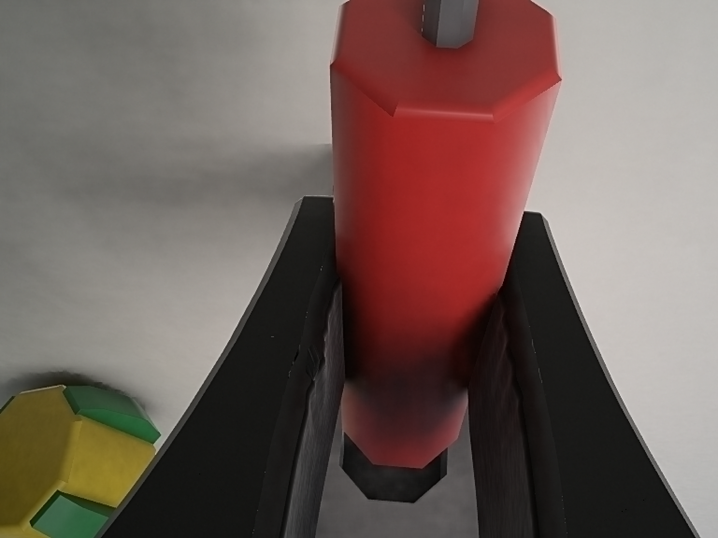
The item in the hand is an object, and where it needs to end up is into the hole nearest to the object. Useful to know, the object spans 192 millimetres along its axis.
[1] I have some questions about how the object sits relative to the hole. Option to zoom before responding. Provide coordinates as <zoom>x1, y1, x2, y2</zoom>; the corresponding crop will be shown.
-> <zoom>160, 108, 590, 538</zoom>
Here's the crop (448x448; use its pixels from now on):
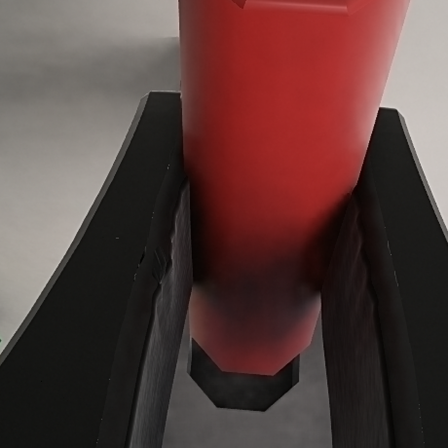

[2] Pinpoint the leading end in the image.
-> (250, 318)

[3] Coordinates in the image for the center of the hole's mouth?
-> (244, 354)

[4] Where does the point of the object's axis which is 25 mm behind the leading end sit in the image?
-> (260, 238)

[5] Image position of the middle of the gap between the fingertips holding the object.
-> (265, 164)

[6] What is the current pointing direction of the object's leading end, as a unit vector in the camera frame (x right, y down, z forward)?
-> [0.00, 0.57, 0.82]

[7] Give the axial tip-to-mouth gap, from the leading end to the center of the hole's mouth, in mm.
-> 22.9

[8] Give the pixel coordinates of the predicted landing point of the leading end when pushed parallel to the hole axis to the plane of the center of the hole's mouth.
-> (244, 371)

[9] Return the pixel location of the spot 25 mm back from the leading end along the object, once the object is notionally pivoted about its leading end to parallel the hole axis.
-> (260, 239)

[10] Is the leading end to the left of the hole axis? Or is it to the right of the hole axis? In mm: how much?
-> 0.4 mm right

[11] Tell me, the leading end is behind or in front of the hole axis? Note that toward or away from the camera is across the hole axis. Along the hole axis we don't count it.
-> In front
